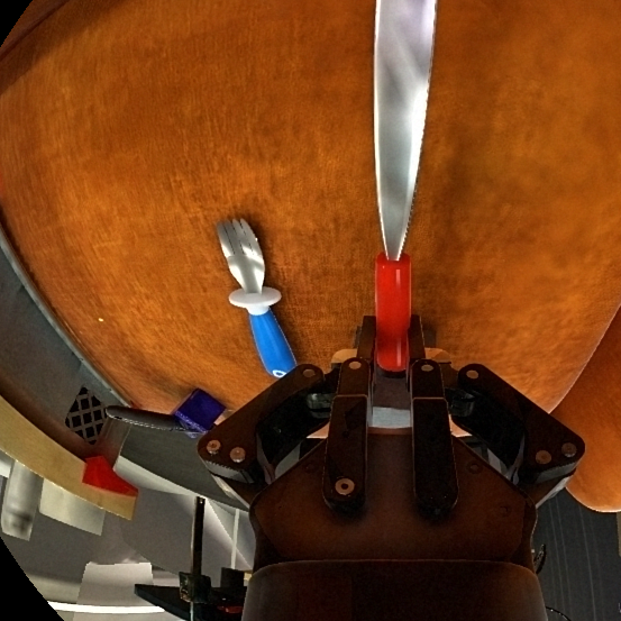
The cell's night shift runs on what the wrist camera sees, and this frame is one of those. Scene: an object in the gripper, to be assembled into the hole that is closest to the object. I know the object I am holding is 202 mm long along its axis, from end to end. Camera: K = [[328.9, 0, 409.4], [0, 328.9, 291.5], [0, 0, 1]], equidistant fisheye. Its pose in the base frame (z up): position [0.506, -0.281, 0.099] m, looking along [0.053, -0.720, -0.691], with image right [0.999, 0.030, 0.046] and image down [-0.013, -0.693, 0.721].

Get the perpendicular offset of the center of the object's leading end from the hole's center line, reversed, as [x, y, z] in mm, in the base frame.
[0.1, 0.0, 0.2]
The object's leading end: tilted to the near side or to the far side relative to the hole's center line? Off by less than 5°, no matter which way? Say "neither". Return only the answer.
neither
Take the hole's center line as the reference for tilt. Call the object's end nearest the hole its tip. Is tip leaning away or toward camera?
toward
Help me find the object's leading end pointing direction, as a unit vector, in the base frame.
[-0.01, -1.00, 0.04]
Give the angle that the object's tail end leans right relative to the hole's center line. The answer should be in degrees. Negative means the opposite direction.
0.7
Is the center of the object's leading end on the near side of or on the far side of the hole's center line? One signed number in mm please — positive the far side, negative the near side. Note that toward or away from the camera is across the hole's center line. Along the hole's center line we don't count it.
0.2
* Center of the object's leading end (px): [393, 367]
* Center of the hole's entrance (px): [393, 369]
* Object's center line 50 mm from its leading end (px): [393, 309]
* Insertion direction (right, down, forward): [-0.03, 0.69, 0.72]
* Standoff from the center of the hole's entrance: 2.3 mm
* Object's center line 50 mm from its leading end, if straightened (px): [392, 312]
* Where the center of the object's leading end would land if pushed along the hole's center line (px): [393, 369]
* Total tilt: 2.3°
